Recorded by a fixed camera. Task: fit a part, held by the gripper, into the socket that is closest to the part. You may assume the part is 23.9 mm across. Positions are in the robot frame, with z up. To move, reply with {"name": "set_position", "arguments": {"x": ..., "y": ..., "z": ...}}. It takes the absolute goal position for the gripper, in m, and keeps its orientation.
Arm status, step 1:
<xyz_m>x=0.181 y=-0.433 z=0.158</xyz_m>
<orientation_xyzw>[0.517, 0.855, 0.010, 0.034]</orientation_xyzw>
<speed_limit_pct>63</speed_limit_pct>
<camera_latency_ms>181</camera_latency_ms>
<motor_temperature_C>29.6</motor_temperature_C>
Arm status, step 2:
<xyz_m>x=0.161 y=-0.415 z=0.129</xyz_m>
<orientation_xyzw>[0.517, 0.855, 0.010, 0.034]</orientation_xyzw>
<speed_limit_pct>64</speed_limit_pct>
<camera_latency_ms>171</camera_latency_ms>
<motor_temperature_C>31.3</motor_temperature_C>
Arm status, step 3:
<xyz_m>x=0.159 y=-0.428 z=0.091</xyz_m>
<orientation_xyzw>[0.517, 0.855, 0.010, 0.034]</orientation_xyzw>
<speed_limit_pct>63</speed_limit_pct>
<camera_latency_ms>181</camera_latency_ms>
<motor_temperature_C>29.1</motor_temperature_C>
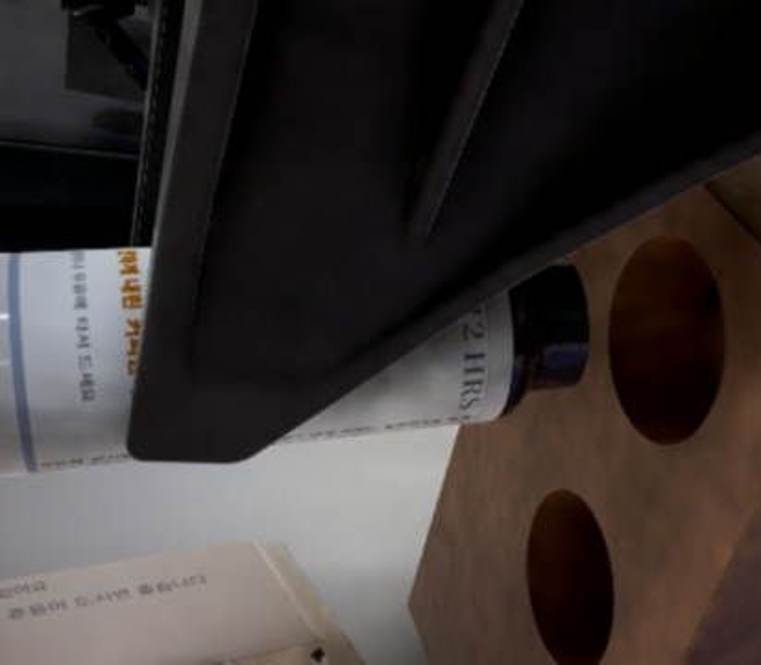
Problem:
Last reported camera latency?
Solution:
181 ms
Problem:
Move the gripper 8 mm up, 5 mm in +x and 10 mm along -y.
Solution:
{"name": "set_position", "arguments": {"x": 0.164, "y": -0.438, "z": 0.099}}
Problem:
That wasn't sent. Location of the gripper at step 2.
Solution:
x=0.161 y=-0.415 z=0.129
